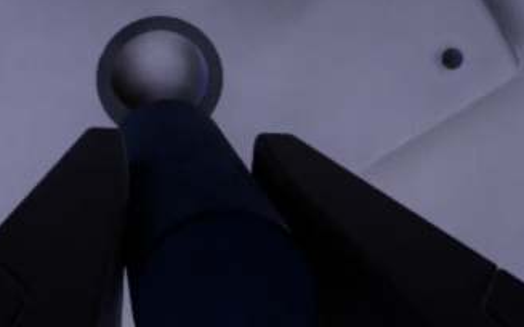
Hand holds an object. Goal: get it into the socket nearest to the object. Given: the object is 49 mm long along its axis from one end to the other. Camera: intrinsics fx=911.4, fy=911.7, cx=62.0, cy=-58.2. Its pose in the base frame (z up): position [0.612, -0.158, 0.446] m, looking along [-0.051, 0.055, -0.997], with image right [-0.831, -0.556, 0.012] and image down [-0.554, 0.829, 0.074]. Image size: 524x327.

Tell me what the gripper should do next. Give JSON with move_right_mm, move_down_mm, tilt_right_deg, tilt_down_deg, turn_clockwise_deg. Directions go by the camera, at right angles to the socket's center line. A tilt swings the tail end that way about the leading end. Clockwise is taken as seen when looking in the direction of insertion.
{"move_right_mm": 2.7, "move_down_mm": -3.5, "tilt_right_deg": 1, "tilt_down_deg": 3, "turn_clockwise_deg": 0}
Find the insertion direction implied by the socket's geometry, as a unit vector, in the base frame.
[0.00, 0.00, -1.00]
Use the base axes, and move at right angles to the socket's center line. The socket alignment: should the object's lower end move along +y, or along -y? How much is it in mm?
4.4 mm -y
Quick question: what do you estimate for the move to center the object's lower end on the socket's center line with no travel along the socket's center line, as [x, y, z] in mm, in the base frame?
[-0.3, -4.4, 0.0]
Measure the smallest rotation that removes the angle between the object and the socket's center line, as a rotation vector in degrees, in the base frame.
[-2, -3, 0]
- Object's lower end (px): (167, 155)
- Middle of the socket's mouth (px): (159, 79)
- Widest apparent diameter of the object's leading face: 116 px
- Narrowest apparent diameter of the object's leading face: 114 px
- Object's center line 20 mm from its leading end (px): (185, 199)
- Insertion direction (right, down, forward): [-0.01, -0.07, 1.00]
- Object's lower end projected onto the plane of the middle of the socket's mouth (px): (144, 98)
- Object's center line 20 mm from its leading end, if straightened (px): (189, 208)
